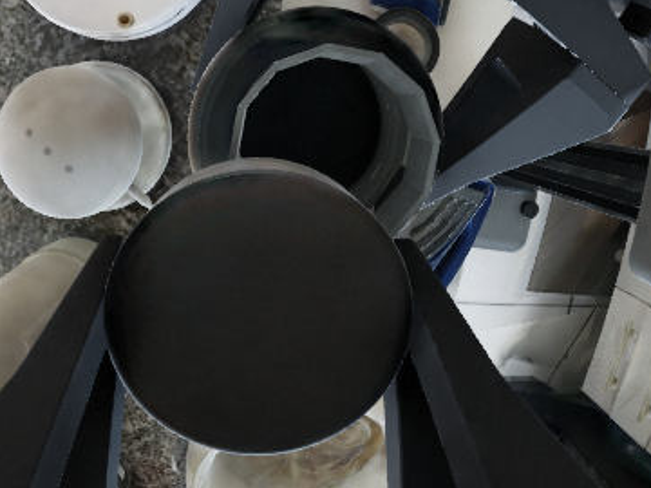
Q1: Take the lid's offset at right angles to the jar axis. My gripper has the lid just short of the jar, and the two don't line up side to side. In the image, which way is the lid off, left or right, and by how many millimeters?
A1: Left, 15.0 mm
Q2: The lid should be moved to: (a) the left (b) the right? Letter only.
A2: b
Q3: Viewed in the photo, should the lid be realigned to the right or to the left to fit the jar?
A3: Right
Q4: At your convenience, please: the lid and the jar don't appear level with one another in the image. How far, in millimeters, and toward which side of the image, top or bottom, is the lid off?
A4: Toward the bottom, 23.2 mm
